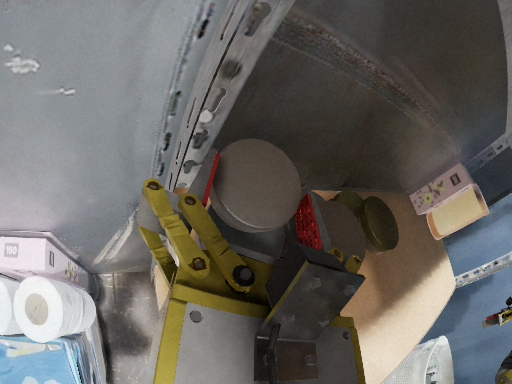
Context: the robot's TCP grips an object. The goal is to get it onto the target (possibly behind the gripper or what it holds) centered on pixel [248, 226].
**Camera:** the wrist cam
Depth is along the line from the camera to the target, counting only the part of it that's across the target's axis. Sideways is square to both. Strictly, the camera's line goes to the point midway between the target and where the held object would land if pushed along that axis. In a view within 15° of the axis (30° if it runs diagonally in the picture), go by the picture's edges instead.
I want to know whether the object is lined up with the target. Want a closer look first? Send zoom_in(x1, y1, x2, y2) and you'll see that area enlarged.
zoom_in(130, 90, 330, 290)
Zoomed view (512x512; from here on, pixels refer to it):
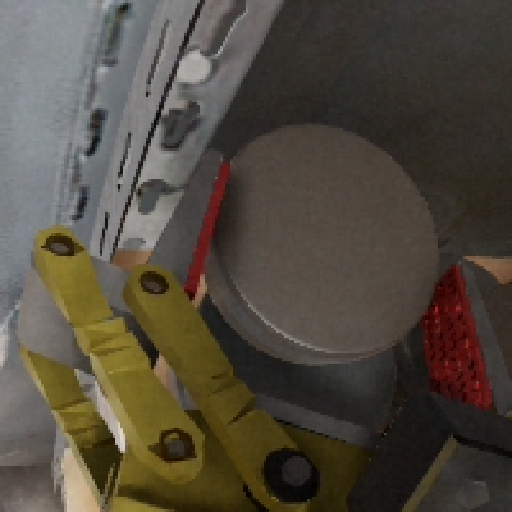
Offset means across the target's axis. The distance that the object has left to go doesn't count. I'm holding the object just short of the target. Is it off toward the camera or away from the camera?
It's off away from the camera.
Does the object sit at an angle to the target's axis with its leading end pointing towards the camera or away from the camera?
away
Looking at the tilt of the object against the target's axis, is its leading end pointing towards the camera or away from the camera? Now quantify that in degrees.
away, 10 deg
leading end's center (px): (305, 256)
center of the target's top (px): (303, 350)
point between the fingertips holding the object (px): (332, 221)
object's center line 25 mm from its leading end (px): (336, 231)
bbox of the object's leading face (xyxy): [198, 158, 399, 365]
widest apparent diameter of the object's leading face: 217 px
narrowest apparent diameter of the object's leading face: 189 px
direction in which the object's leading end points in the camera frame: [-0.41, 0.30, 0.86]
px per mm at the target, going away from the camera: 2.4
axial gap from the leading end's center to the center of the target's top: 15.4 mm
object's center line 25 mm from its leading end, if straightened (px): (339, 218)
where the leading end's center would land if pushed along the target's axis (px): (288, 276)
